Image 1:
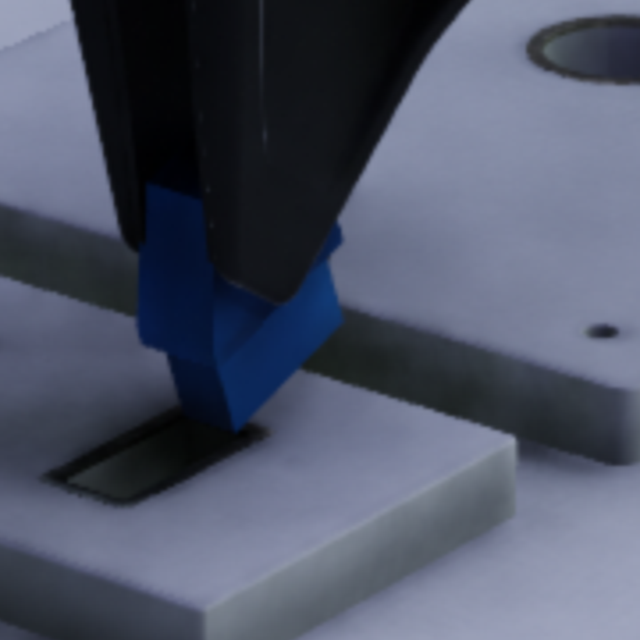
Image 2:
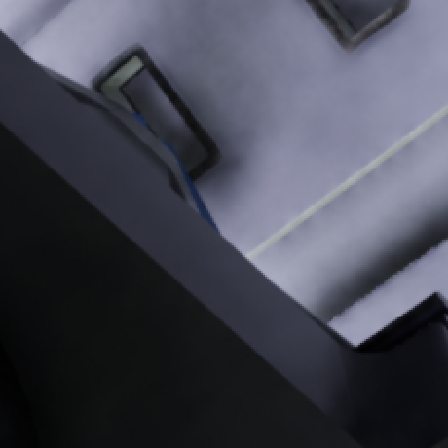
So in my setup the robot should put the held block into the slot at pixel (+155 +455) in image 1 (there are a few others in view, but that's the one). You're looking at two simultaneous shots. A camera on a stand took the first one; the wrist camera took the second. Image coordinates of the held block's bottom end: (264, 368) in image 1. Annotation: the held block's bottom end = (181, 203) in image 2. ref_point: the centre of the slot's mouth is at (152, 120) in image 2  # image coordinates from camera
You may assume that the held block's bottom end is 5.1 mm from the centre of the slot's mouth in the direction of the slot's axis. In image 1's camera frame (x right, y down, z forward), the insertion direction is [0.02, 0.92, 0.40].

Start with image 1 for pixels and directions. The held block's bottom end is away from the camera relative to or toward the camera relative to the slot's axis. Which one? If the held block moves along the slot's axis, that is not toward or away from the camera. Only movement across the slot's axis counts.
Away

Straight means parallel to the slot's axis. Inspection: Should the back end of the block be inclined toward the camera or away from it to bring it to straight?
The back end should be inclined 16° away from the camera.

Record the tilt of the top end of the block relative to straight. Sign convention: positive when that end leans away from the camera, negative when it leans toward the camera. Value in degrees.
-16°

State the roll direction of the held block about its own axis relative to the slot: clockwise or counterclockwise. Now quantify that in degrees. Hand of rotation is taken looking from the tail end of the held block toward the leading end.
Clockwise, 1 degree

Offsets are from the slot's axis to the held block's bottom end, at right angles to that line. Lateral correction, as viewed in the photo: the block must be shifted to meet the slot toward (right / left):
Left

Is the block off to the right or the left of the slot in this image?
The right

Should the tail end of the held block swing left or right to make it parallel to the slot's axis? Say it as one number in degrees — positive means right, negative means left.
+12

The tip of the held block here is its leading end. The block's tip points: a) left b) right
b
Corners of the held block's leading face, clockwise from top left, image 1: (292, 304), (344, 321), (235, 433), (183, 416)
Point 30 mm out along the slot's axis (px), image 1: (153, 170)
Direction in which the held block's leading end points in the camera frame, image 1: [0.24, 0.76, 0.60]
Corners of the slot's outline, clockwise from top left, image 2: (96, 87), (135, 53), (210, 155), (169, 188)
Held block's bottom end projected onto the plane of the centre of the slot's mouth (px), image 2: (192, 201)
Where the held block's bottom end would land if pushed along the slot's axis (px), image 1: (264, 415)

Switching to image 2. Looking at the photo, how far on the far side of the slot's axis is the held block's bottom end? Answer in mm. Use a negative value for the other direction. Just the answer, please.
-5.1

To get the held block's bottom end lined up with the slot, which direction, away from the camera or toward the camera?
Away
